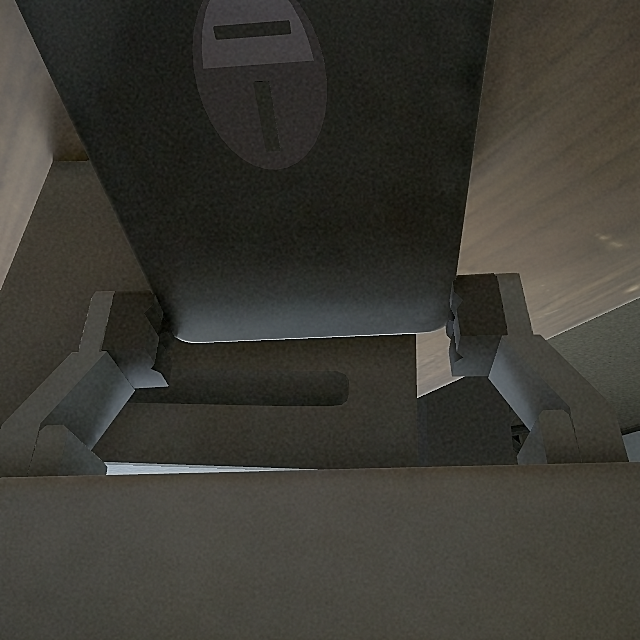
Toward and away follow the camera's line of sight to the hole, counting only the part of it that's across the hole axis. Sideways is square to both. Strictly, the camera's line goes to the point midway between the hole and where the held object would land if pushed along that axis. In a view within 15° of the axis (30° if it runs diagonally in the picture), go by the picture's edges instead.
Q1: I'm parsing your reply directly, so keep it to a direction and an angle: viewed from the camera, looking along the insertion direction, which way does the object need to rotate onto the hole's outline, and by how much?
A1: clockwise 4°
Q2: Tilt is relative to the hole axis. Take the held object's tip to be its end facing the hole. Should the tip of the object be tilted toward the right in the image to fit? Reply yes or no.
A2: yes
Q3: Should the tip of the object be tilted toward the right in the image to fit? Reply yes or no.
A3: yes
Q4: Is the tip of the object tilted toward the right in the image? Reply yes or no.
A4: no
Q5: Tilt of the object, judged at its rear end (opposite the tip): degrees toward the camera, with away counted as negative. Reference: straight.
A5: -5°
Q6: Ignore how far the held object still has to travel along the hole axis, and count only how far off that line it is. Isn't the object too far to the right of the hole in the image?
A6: Yes
